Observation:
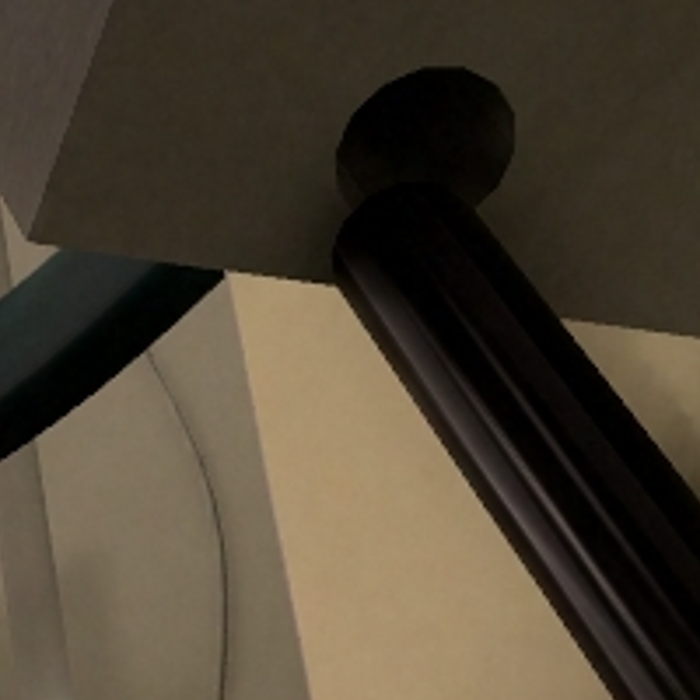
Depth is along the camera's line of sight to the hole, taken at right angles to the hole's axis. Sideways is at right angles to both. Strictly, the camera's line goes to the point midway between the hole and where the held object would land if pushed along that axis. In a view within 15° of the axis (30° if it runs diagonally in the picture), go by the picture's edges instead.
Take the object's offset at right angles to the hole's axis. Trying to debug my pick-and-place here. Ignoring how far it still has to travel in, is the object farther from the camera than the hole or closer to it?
Farther
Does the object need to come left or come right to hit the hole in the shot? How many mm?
Right, 5.4 mm
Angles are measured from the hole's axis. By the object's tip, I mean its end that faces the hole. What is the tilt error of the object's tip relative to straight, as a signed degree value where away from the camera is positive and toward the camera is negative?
+4°
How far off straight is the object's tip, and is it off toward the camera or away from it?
4°, away from the camera
